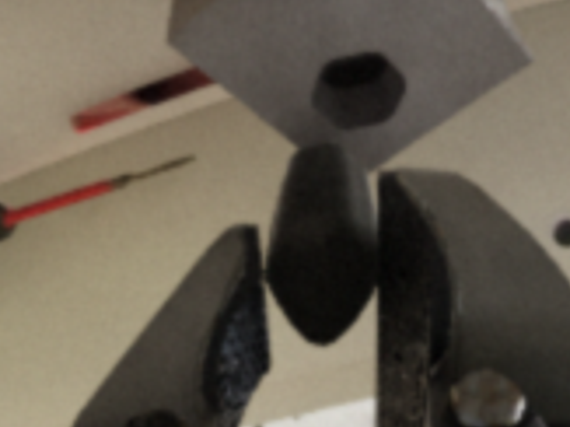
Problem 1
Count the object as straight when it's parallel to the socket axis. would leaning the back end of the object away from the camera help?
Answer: yes
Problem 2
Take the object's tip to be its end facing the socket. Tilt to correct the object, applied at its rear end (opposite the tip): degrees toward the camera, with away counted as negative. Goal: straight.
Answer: -12°
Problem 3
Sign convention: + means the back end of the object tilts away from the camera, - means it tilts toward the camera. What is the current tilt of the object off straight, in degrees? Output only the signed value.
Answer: -12
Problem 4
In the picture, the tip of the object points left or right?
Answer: right
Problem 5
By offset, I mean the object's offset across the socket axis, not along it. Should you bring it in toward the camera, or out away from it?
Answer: In toward the camera
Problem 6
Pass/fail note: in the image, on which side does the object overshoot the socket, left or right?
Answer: Left
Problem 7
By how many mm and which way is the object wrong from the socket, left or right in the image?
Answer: 8.8 mm left
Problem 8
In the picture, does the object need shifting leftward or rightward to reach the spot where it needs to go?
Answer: It needs shifting rightward.
